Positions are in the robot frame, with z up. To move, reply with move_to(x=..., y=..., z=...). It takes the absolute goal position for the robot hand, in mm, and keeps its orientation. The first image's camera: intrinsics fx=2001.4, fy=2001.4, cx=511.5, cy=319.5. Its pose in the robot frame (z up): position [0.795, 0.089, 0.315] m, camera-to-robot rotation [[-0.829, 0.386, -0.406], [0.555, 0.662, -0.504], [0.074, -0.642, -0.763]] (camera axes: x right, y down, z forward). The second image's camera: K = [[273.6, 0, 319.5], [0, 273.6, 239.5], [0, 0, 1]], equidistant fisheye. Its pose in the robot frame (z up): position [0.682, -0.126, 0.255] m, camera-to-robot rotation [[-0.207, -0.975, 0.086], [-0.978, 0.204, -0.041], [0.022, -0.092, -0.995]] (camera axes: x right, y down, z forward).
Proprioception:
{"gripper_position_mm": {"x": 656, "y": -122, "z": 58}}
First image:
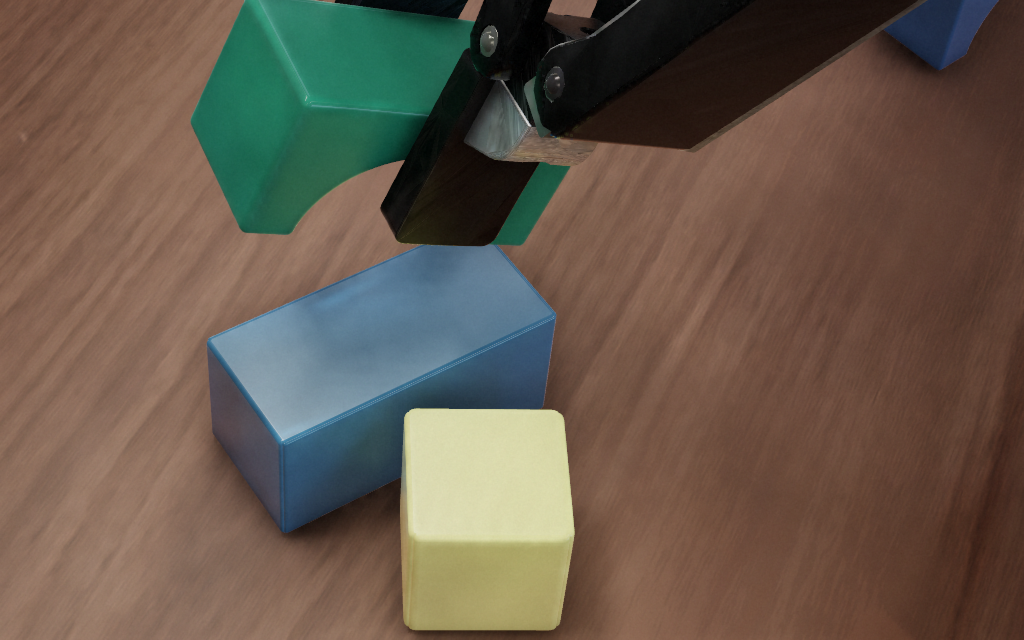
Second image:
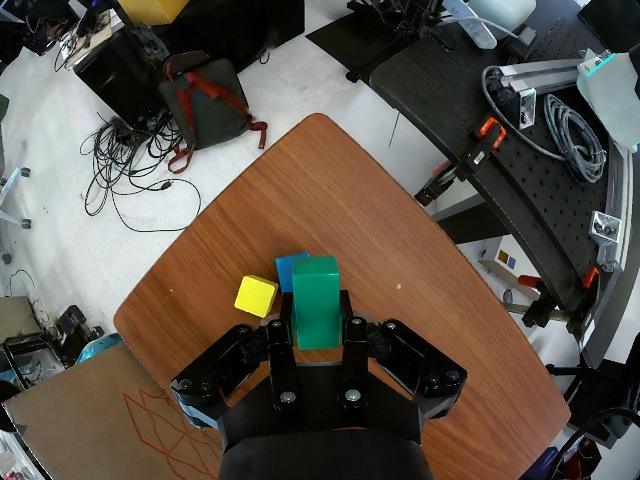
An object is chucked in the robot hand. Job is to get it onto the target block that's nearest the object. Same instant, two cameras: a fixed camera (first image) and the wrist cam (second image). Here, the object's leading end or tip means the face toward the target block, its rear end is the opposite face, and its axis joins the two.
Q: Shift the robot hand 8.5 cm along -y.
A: move_to(x=656, y=-207, z=58)
